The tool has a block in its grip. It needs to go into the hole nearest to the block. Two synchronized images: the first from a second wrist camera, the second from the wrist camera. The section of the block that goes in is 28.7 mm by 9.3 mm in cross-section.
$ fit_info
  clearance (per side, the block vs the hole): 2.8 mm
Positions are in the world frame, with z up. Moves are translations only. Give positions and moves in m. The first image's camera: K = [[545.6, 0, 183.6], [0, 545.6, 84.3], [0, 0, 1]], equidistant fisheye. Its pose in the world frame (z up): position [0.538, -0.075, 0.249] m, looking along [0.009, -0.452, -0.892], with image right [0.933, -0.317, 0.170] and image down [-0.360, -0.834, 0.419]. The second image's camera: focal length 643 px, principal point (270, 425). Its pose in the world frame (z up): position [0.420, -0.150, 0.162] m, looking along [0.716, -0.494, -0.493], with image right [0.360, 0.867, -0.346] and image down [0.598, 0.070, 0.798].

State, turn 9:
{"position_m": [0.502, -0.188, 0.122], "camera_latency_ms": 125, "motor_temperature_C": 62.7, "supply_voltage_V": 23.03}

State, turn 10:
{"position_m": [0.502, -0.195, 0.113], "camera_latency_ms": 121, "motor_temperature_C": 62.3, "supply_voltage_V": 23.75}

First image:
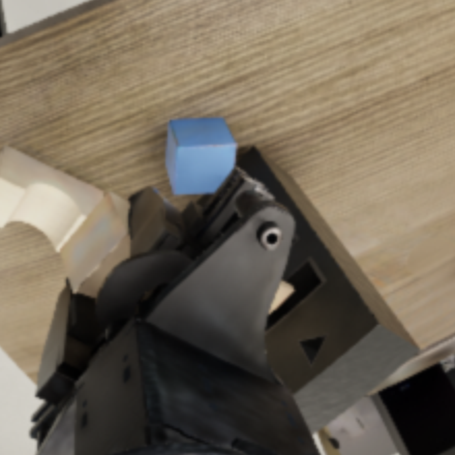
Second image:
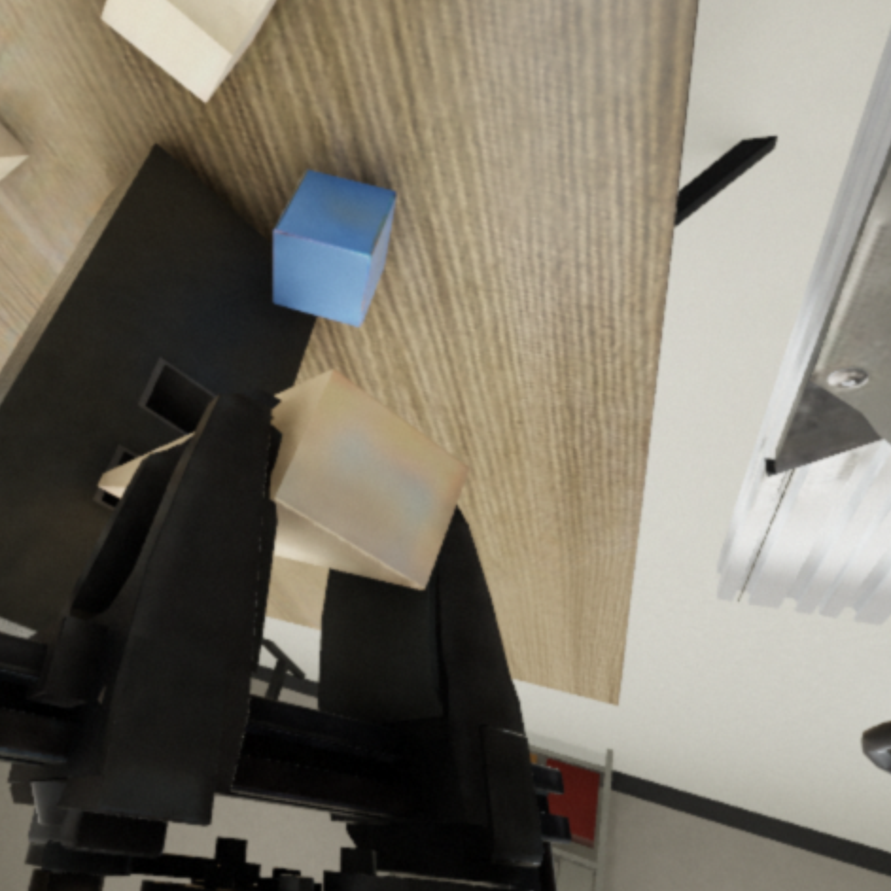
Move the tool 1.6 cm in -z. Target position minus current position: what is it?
[0.000, 0.000, -0.016]

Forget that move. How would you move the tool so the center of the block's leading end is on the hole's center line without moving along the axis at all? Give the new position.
[0.508, -0.192, 0.108]

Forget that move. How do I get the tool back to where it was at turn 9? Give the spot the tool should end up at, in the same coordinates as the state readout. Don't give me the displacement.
[0.502, -0.188, 0.122]
